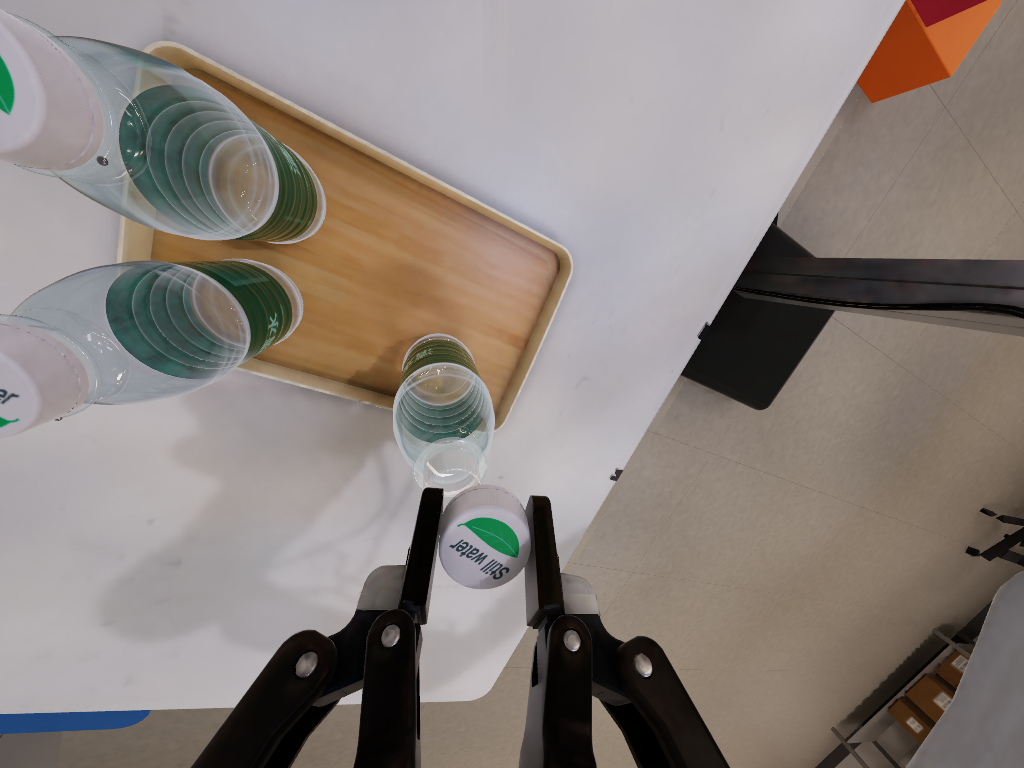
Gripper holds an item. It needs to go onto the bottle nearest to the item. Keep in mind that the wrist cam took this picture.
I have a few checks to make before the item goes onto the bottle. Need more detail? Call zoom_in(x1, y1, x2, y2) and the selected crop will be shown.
zoom_in(400, 410, 600, 610)
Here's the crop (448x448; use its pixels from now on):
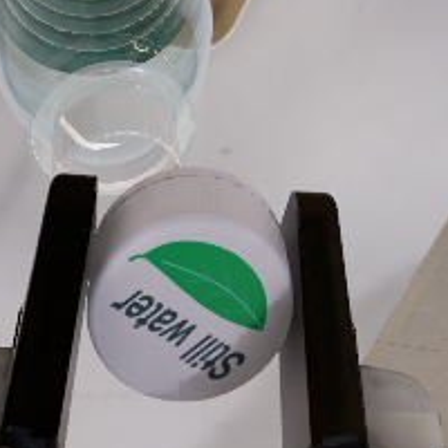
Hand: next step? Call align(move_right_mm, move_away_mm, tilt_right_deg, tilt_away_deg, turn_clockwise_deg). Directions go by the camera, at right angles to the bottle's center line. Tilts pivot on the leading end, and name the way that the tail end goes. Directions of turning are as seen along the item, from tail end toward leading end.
align(-10.1, -2.4, 6, 13, 0)
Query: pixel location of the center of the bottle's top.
(119, 185)
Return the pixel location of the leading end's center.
(188, 255)
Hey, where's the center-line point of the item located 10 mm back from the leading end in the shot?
(190, 291)
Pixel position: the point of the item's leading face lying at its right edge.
(282, 238)
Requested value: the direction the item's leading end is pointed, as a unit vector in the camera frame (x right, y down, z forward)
[-0.11, -0.16, 0.98]
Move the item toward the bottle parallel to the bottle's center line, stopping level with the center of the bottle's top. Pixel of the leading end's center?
(173, 183)
